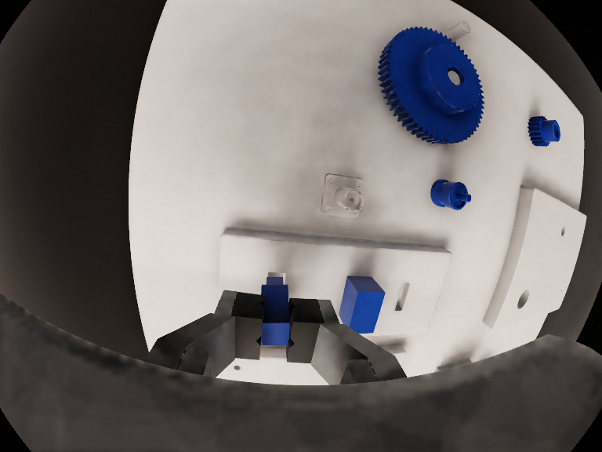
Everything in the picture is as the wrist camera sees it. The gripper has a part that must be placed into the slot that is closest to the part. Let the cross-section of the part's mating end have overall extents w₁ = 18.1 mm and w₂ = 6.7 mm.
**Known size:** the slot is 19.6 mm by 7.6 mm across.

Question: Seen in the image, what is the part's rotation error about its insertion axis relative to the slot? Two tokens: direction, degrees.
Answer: anticlockwise 5
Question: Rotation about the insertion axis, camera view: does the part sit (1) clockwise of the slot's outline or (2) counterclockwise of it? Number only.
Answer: 2
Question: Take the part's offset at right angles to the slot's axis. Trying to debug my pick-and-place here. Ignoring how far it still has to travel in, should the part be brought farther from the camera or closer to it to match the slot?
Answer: Farther
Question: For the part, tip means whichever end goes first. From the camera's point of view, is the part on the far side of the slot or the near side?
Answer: The near side
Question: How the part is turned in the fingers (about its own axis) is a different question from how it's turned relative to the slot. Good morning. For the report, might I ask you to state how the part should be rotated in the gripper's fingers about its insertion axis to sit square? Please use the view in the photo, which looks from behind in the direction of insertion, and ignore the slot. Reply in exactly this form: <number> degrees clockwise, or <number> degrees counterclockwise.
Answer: 6 degrees clockwise
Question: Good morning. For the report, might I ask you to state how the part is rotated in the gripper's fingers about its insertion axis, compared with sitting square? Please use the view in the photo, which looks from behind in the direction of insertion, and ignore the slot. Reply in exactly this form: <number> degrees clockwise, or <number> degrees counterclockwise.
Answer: 6 degrees counterclockwise
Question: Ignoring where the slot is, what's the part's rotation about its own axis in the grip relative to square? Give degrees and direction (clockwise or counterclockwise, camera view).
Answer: 6° counterclockwise
